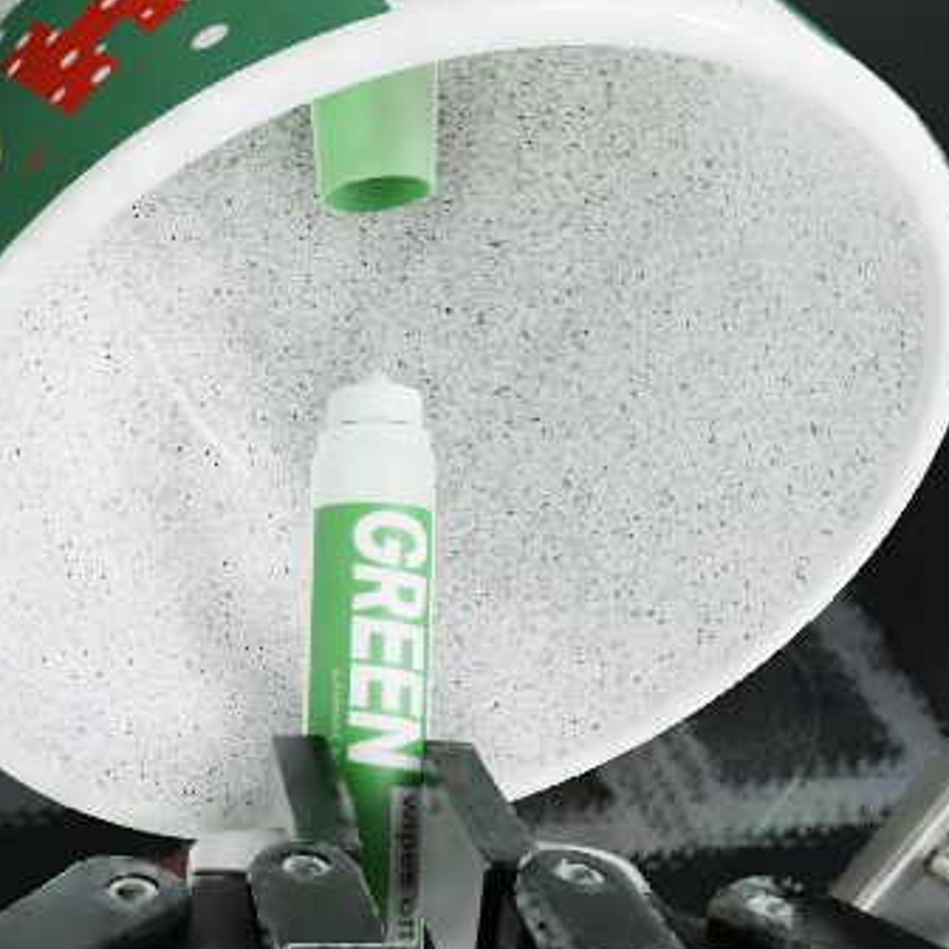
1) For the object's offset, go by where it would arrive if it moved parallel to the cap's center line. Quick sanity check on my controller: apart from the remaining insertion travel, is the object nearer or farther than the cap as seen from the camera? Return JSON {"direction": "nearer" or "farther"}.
{"direction": "farther"}
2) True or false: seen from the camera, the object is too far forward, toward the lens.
False
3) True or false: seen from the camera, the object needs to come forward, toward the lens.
True
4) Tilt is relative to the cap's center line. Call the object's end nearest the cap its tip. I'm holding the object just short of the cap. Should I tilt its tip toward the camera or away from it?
Toward the camera.
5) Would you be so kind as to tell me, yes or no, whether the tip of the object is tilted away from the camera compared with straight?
Yes
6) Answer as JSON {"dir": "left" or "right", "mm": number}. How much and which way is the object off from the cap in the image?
{"dir": "left", "mm": 1.2}
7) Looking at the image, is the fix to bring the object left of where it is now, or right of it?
The fix is to bring it right.
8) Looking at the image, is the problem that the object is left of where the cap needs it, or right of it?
It's left of it.
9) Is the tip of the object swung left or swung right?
It's swung right.
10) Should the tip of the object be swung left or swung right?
It should be swung left.
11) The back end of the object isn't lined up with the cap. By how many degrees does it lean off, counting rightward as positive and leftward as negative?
-4°
